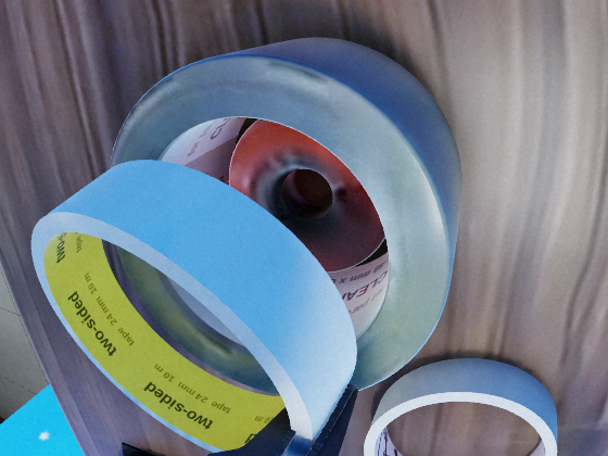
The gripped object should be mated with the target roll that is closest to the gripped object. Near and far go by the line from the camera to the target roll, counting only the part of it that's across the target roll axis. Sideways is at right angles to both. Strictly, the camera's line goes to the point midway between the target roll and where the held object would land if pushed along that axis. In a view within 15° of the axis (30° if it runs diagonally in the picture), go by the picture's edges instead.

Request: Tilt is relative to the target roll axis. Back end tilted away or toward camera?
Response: away

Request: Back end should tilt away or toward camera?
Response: toward

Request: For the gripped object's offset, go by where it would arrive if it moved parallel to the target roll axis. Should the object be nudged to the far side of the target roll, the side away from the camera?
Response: No

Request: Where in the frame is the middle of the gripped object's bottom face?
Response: (204, 302)

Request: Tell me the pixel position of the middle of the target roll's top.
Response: (251, 254)

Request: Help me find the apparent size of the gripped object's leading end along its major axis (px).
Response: 323 px

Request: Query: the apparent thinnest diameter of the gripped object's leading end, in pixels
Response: 171 px

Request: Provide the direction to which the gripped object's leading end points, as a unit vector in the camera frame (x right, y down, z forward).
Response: [0.59, -0.51, 0.62]

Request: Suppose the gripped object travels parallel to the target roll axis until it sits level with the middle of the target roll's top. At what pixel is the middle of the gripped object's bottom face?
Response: (228, 278)
